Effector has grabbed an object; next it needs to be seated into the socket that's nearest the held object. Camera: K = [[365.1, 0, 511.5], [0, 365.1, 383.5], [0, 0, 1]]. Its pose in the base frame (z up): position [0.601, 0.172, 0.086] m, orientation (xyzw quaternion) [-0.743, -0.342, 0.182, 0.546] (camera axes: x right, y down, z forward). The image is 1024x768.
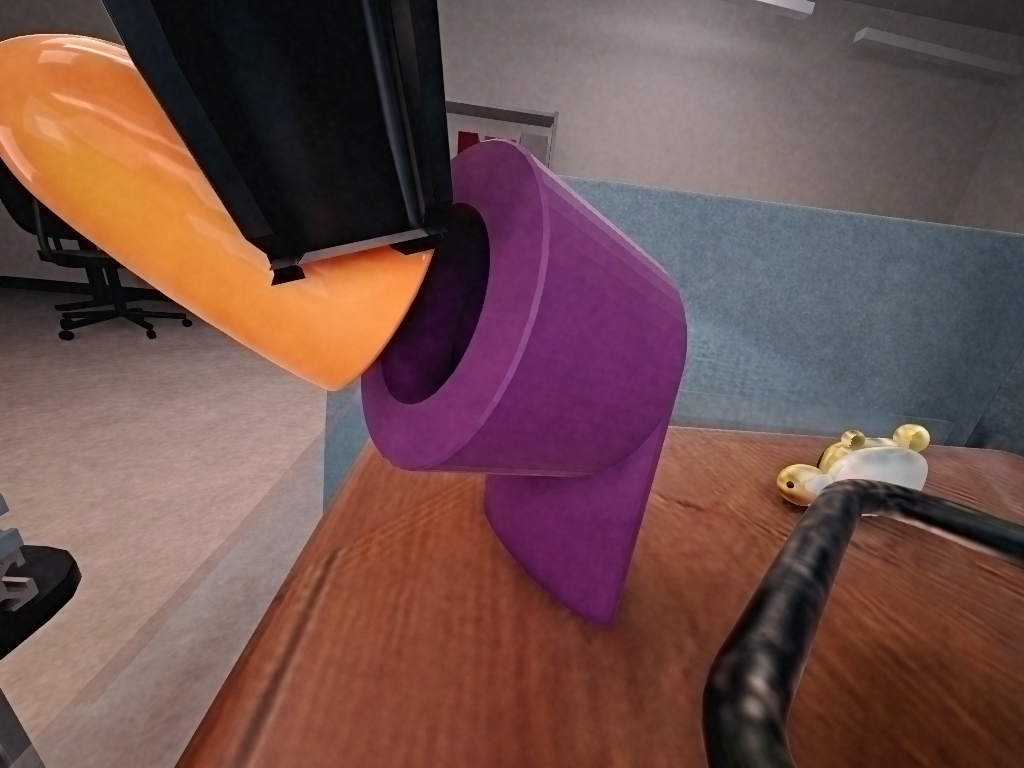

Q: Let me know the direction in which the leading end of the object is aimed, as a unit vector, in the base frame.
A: [0.22, 0.84, -0.49]
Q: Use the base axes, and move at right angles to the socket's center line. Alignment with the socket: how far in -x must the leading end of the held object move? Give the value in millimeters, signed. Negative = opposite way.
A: -2.0
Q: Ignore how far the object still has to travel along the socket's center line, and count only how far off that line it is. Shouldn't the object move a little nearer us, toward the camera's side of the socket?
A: Yes
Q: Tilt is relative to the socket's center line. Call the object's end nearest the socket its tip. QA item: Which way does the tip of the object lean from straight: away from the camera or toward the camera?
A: The tip leans 4.2° toward the camera.
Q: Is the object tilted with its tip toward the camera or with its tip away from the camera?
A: It's tilted 4.2° with its tip toward the camera.
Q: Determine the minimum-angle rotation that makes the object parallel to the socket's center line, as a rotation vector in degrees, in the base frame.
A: [11, 0, 4]
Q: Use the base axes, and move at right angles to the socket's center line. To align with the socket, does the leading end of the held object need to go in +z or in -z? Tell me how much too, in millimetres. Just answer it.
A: 1.5 mm +z
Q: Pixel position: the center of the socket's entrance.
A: [425, 303]
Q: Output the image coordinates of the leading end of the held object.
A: [385, 298]
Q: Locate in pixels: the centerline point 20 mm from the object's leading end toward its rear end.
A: [259, 226]
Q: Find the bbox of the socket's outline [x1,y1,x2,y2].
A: [380, 203, 489, 403]
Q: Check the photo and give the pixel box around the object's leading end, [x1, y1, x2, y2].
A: [334, 208, 447, 393]
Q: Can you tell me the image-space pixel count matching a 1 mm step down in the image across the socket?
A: 5.5
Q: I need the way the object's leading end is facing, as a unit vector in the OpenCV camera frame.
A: [0.70, 0.38, 0.61]
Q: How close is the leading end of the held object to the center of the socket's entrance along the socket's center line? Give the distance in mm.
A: 6.5 mm
